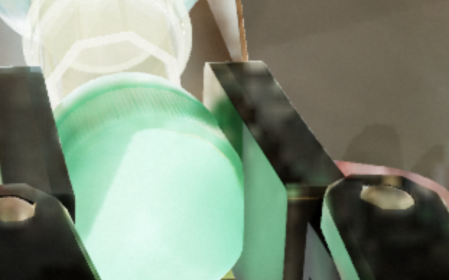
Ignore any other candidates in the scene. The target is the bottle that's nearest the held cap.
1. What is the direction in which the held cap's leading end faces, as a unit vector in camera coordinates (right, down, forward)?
[-0.01, -0.23, 0.97]
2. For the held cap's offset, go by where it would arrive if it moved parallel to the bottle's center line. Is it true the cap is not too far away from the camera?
No
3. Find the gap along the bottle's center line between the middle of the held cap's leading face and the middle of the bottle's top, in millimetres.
16.1 mm
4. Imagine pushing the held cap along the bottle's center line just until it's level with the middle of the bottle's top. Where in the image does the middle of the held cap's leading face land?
(118, 105)
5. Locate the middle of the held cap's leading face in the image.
(126, 159)
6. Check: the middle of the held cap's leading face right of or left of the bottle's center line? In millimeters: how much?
right, 0.2 mm
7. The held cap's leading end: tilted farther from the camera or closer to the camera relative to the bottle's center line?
farther
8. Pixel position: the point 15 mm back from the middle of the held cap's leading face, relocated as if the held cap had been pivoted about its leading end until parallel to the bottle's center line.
(135, 219)
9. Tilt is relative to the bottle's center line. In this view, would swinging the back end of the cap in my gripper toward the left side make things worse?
No
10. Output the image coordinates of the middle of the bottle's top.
(114, 94)
